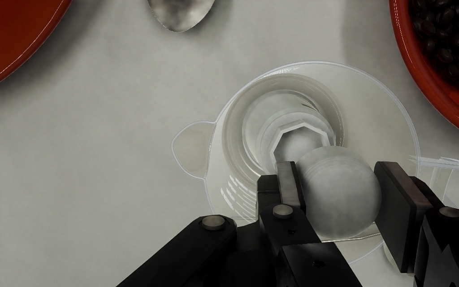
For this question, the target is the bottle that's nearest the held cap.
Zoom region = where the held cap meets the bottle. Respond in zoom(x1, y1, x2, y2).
zoom(250, 110, 410, 270)
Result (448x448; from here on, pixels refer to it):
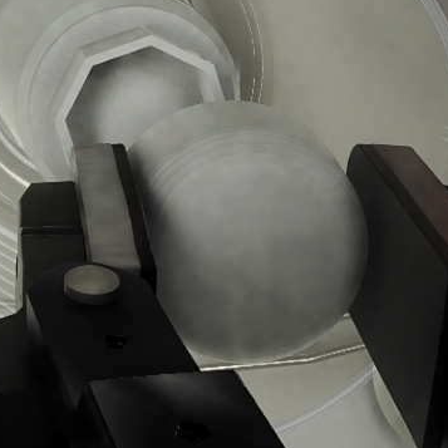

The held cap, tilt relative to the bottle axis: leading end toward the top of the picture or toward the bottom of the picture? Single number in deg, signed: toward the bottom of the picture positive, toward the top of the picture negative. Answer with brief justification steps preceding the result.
Leading end at (227, 223)
10 mm back along its center line: (242, 242)
If it were straight, that would be at (245, 245)
The difference has a component of 3.3 px toward the top of the picture
At about 7.92 px/mm, that's 3.3 / 7.92 = 0.4 mm
Its back end leans asin(0.4 / 10) = 2° that way, so its leading end points toward the bottom of the picture
Answer: 2

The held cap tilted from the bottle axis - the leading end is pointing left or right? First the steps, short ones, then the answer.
Leading end at (227, 223)
10 mm back along its center line: (242, 242)
If it were straight, that would be at (245, 245)
The difference has a component of 3.0 px left
At about 8.18 px/mm, that's 3.0 / 8.18 = 0.4 mm
Its back end leans asin(0.4 / 10) = 2° that way, so its leading end points right
Answer: Right

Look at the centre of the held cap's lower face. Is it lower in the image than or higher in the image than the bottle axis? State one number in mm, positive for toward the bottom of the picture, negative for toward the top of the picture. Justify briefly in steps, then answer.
Leading end at (227, 223), bottle at (144, 124)
Gap along the axis ≈ 25.3 mm
Pushed straight on, it lands at (189, 176)
Its miss has a component of 52.9 px toward the bottom of the picture
Scale that way ≈ 6.61 px/mm
Offset = 52.9 / 6.61 = 8.0 mm
Answer: 8.0

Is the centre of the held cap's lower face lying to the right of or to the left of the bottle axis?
Right

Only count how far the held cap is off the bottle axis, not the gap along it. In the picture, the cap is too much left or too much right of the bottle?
Too much right
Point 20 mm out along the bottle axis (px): (168, 153)
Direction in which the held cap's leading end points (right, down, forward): [0.03, -0.13, 0.99]
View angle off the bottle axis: 15°
